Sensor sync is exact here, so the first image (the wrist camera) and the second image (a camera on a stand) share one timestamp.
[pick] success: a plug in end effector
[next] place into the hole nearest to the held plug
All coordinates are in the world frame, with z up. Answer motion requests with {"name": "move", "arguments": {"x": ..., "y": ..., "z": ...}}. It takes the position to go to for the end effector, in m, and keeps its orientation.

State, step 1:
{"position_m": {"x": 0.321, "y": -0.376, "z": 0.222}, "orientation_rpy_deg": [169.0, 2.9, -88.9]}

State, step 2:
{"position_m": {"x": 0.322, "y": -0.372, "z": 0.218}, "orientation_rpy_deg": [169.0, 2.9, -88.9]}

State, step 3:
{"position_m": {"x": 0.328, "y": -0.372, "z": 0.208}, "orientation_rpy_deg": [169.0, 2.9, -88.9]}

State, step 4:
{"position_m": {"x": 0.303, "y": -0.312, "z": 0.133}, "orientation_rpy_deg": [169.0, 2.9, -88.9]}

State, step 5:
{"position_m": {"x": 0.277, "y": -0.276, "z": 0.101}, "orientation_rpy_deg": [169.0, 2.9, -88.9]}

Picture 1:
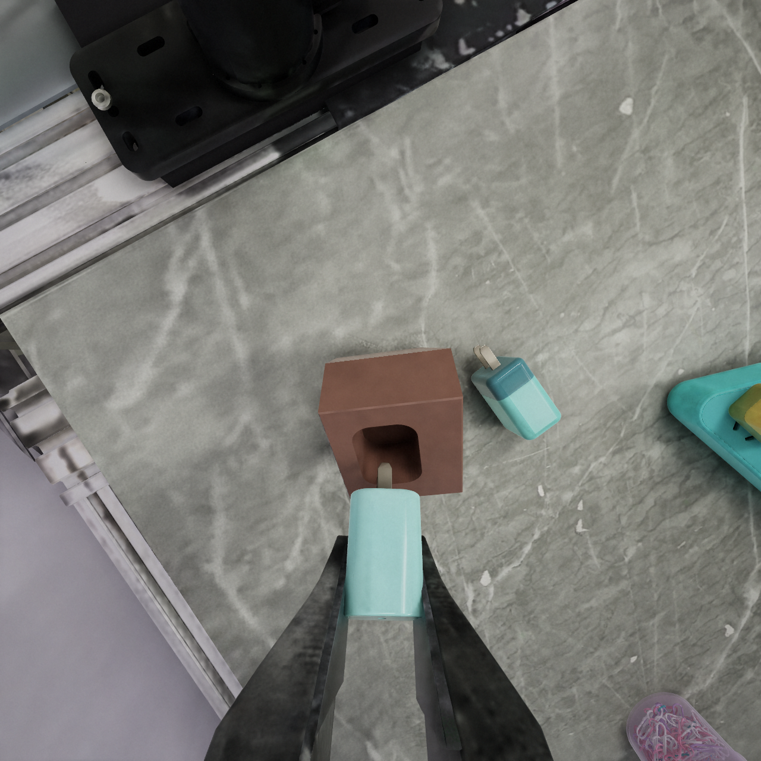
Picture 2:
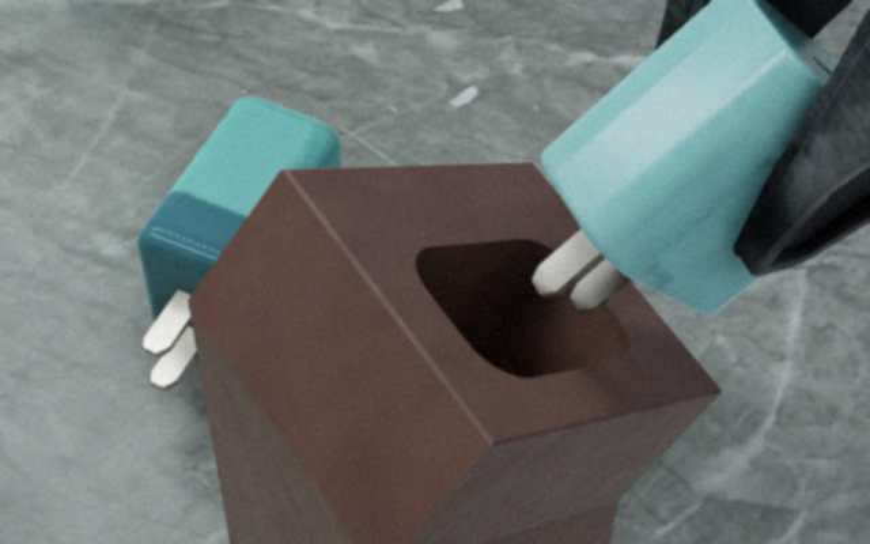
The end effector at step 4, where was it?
{"x": 0.303, "y": -0.312, "z": 0.133}
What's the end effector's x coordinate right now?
0.277
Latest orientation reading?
[169.0, 2.9, -88.9]
